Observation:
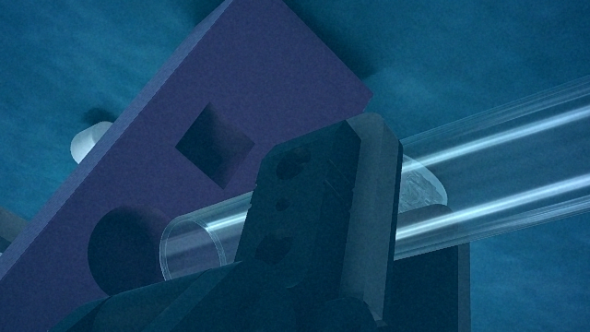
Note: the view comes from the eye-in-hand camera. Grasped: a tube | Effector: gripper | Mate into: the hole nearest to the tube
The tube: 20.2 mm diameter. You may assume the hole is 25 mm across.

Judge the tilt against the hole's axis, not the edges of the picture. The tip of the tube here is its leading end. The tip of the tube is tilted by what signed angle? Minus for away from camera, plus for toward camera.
+24°

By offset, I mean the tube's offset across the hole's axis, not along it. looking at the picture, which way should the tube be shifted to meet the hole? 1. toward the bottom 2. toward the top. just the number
2
